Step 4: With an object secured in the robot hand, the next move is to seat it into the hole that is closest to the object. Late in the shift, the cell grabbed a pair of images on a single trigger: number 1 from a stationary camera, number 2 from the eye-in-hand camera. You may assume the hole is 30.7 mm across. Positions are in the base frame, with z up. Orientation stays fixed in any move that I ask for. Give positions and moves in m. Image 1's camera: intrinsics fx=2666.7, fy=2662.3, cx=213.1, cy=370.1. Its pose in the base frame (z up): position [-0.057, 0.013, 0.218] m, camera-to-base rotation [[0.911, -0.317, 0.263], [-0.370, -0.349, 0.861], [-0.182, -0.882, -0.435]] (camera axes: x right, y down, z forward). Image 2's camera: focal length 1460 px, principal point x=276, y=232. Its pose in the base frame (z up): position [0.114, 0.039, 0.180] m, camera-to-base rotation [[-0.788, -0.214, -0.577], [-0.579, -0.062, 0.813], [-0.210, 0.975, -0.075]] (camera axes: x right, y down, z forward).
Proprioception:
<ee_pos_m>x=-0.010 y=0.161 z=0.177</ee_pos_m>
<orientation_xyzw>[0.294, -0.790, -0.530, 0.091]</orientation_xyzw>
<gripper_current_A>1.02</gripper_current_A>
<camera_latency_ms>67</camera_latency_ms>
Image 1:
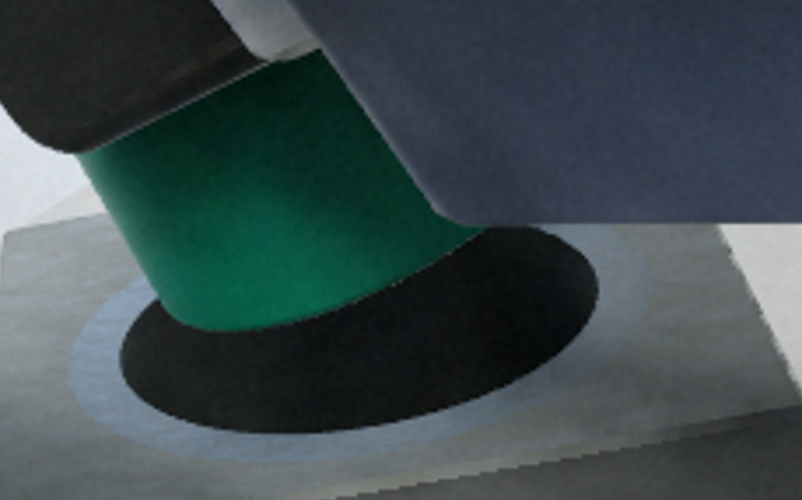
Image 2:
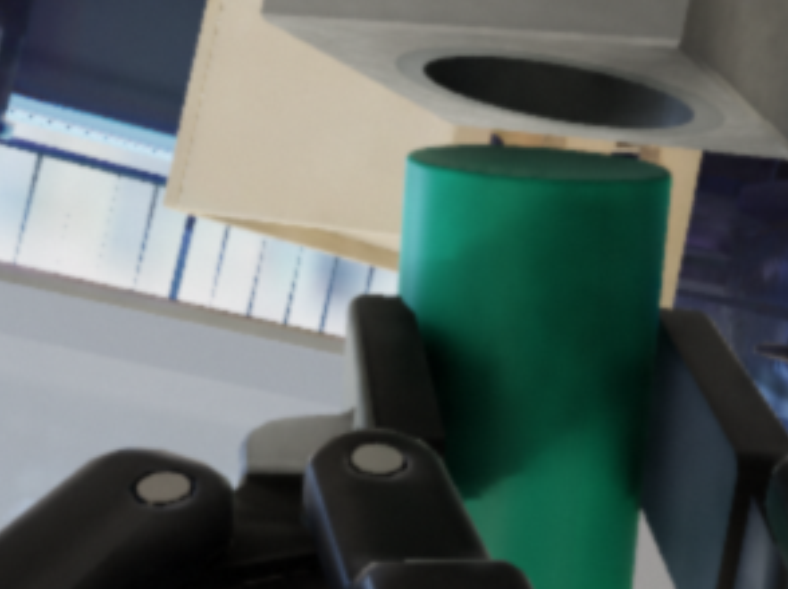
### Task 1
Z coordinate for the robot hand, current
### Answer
0.177
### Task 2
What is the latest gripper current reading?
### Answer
1.02 A
